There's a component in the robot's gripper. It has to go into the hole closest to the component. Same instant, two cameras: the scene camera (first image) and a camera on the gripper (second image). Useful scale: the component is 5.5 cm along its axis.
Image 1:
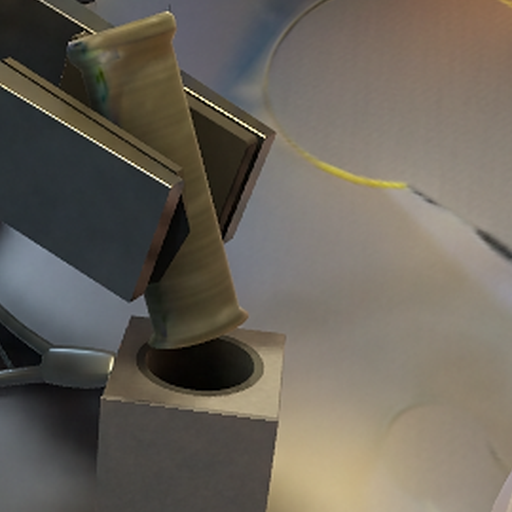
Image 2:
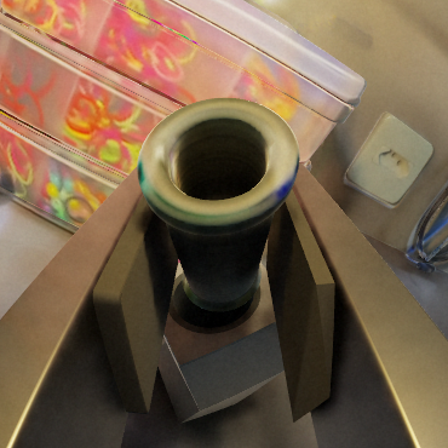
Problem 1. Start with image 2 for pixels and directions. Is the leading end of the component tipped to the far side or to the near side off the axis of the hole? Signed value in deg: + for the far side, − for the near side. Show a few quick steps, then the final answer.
If it were straight, the component would be seen about 37° from end-on
It's seen about 13° from end-on
Its tail end leans 37 - 13 = 24° to the near side, so its leading end points to the far side
So: 24
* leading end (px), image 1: [198, 328]
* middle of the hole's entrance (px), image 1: [200, 361]
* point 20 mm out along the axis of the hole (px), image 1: [209, 263]
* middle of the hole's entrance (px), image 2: [213, 295]
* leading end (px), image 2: [221, 275]
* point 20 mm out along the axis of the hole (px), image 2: [206, 248]
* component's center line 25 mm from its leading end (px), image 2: [217, 246]
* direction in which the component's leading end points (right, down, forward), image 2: [0.00, 0.58, 0.82]
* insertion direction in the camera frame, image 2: [0.04, 0.85, 0.52]
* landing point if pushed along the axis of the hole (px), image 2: [223, 293]
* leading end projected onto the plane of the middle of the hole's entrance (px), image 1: [194, 368]
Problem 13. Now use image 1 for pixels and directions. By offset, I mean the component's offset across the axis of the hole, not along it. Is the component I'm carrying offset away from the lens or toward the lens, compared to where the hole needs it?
It's offset toward the lens.
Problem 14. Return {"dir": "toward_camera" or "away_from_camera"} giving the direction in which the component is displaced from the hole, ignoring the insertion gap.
{"dir": "toward_camera"}
